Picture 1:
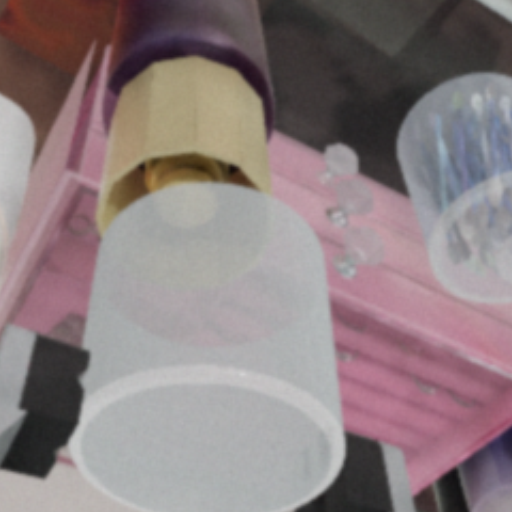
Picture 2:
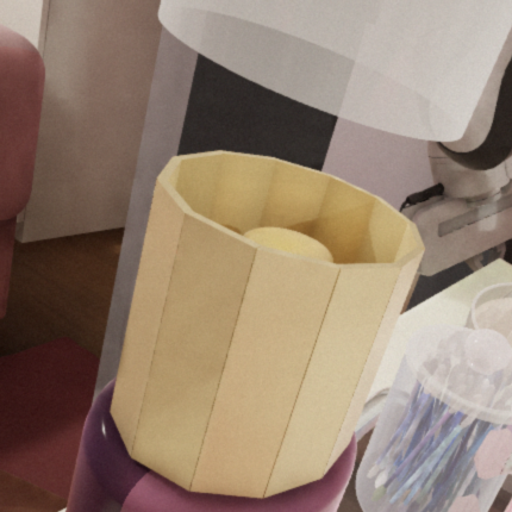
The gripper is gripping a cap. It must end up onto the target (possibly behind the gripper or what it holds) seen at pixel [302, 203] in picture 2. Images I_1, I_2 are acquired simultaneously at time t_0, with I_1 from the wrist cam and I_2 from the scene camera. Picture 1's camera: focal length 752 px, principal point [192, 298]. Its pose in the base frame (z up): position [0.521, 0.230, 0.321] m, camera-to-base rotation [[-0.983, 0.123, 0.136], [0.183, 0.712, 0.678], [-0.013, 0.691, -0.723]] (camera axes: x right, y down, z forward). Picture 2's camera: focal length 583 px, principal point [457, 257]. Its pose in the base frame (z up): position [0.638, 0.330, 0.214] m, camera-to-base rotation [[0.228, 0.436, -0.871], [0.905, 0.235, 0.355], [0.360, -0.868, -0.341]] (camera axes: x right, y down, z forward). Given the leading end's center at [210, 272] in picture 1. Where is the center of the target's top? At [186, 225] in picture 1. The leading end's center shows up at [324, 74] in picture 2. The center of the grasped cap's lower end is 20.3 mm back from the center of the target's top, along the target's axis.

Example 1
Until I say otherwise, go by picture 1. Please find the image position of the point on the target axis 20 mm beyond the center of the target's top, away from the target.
[184, 281]
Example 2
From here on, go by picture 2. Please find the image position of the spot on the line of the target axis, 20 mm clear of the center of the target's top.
[337, 86]
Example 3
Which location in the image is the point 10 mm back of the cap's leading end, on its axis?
[345, 12]
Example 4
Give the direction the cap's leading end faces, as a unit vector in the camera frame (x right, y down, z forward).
[-0.41, 0.84, 0.36]
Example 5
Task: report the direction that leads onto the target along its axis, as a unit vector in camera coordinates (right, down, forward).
[-0.36, 0.87, 0.34]
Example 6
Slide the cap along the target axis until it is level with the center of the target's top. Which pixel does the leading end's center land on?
[291, 188]
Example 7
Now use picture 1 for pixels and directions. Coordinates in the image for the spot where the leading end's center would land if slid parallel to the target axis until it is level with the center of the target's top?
[209, 215]
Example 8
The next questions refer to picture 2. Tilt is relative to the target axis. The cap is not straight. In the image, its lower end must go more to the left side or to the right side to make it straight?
right
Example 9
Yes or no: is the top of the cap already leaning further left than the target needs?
no
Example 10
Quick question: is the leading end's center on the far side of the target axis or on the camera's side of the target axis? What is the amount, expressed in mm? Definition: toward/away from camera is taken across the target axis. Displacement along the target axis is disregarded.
5.8 mm to the far side
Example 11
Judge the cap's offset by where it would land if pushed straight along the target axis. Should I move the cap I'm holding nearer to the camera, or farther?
I should move it nearer.
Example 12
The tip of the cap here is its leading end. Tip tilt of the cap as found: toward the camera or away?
As found, the tip is tilted 2.2° away from the camera.
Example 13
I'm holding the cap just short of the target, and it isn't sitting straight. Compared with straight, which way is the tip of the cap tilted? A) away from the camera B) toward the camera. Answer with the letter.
A
